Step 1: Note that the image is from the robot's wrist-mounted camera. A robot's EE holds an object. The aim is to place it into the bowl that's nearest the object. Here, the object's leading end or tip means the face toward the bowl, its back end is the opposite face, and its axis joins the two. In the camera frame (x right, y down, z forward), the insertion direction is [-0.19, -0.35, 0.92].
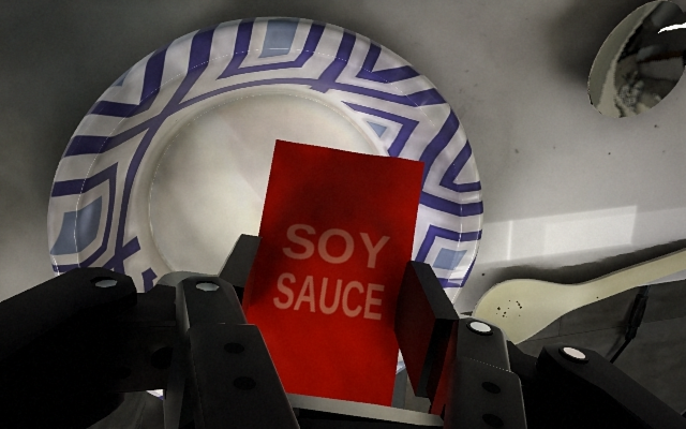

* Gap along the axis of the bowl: 31 mm
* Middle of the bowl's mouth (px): x=279, y=248
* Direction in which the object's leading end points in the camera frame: [-0.13, 0.19, 0.97]
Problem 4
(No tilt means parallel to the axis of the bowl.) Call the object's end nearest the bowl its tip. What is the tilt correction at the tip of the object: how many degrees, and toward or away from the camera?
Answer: 31° toward the camera
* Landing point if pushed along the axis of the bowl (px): x=313, y=243
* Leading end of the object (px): x=328, y=285
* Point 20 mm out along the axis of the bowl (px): x=284, y=274
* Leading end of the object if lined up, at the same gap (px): x=288, y=292
